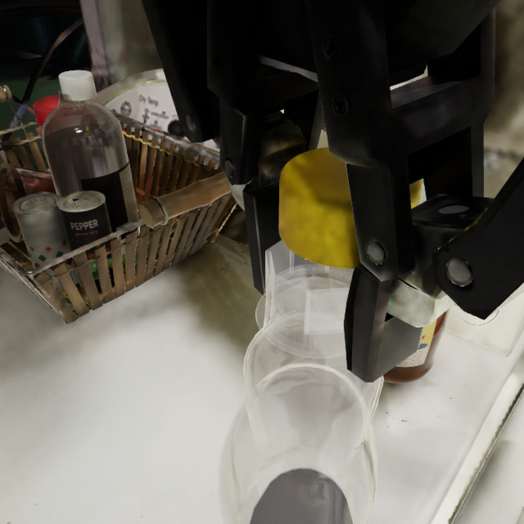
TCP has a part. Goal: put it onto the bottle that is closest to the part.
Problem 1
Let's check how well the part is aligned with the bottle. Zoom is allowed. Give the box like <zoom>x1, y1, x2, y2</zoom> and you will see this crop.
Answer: <zoom>200, 70, 490, 360</zoom>
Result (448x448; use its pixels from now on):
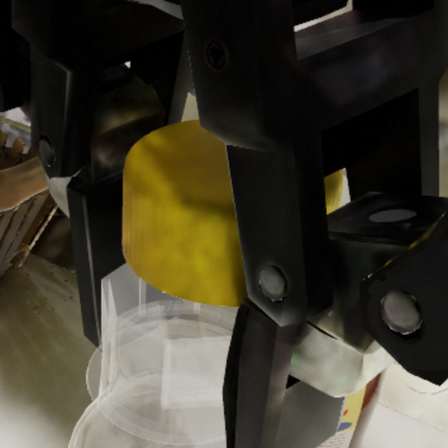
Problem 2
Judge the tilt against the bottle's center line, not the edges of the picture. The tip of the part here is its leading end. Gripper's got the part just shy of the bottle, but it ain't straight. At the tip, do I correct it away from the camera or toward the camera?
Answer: Toward
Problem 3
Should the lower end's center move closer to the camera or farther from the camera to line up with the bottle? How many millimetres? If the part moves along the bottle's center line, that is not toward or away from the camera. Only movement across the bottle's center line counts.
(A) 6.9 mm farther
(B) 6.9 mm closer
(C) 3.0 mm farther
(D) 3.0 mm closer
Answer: B
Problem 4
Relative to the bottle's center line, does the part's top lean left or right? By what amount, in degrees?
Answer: 1° left
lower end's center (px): (225, 247)
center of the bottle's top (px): (186, 292)
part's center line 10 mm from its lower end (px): (229, 195)
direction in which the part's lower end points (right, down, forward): [0.03, 0.81, 0.58]
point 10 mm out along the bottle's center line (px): (190, 240)
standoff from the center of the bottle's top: 5.2 mm
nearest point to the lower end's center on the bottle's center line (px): (188, 266)
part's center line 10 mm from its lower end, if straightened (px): (230, 194)
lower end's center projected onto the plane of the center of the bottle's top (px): (222, 273)
